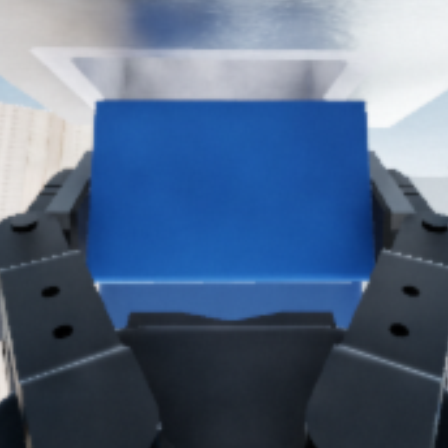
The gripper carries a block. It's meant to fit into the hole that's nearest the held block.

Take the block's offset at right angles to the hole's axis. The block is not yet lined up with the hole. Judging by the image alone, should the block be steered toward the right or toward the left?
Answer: Toward the left
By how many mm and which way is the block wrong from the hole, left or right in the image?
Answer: 5 mm right
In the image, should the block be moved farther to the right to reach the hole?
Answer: No
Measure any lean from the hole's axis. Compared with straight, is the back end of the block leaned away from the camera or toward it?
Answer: Away from the camera
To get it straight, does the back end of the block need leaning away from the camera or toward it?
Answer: Toward the camera
